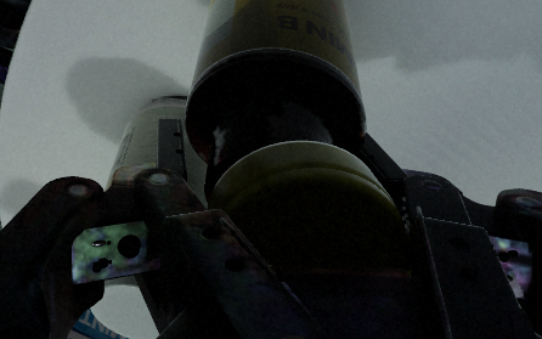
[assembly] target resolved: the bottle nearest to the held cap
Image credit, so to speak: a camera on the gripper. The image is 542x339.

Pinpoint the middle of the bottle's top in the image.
(269, 197)

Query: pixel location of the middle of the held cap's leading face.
(293, 214)

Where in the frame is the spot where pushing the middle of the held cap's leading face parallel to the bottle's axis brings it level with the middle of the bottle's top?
(292, 187)

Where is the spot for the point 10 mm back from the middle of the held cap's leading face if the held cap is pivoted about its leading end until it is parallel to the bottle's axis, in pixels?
(293, 252)

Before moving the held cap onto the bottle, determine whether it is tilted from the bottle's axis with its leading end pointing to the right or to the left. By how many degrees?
12° left

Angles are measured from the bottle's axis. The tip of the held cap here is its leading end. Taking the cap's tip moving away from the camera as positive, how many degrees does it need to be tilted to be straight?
-12°

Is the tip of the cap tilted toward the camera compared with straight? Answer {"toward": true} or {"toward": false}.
{"toward": false}

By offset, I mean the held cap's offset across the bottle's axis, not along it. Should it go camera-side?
No.
